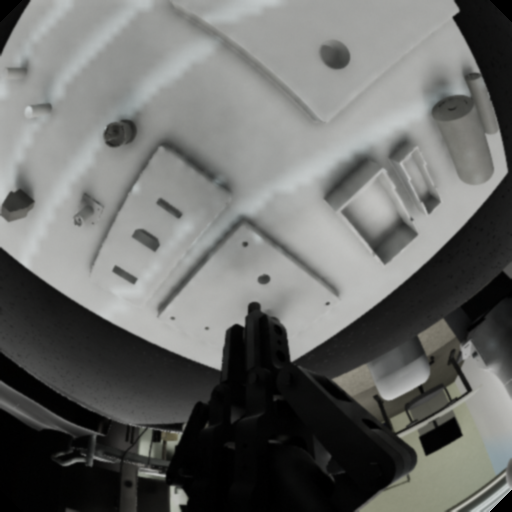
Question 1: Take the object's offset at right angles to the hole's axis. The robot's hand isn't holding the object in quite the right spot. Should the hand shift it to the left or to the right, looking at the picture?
It should shift it to the right.
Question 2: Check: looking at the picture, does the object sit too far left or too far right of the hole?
Too far left
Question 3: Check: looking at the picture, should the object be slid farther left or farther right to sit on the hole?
Farther right
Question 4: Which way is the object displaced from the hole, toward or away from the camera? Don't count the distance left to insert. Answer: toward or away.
away
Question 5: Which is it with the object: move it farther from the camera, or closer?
Move it closer to the camera, 4.7 mm.
